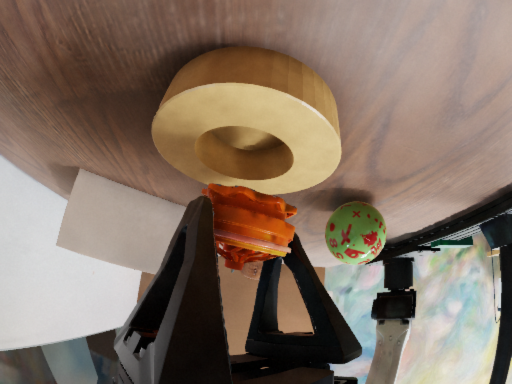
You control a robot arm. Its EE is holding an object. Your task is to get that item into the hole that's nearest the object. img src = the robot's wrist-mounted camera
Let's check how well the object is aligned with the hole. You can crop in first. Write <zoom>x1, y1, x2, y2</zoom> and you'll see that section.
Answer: <zoom>110, 70, 340, 300</zoom>
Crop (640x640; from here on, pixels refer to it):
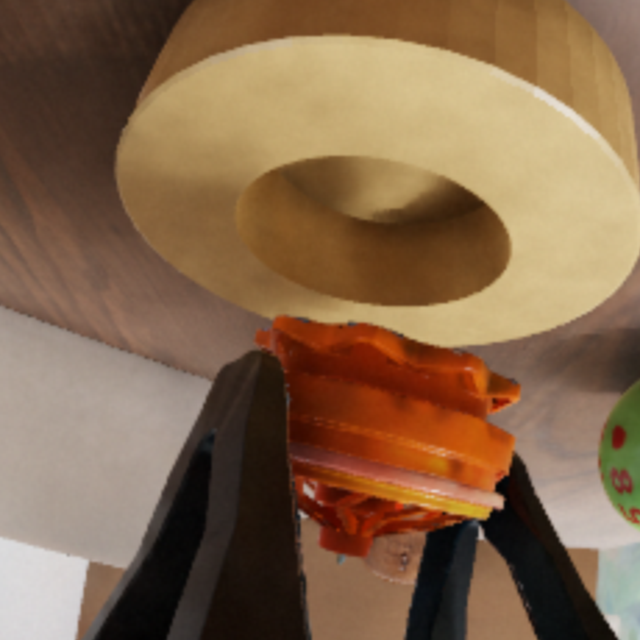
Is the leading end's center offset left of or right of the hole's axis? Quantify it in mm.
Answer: 6 mm right
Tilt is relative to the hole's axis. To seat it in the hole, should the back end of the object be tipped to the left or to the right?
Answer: right
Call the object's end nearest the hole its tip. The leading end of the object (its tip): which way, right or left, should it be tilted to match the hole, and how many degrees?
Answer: Left, 5°
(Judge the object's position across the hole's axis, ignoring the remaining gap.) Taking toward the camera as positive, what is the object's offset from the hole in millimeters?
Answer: -4 mm
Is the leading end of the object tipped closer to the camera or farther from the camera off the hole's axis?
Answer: Closer
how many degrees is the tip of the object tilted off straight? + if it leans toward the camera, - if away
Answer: +9°
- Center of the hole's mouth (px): (371, 244)
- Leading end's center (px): (387, 362)
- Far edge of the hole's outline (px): (364, 303)
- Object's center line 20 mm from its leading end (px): (362, 467)
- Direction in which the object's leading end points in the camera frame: [0.22, -0.94, 0.25]
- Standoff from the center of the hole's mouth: 22 mm
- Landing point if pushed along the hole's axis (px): (402, 259)
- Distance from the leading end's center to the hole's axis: 8 mm
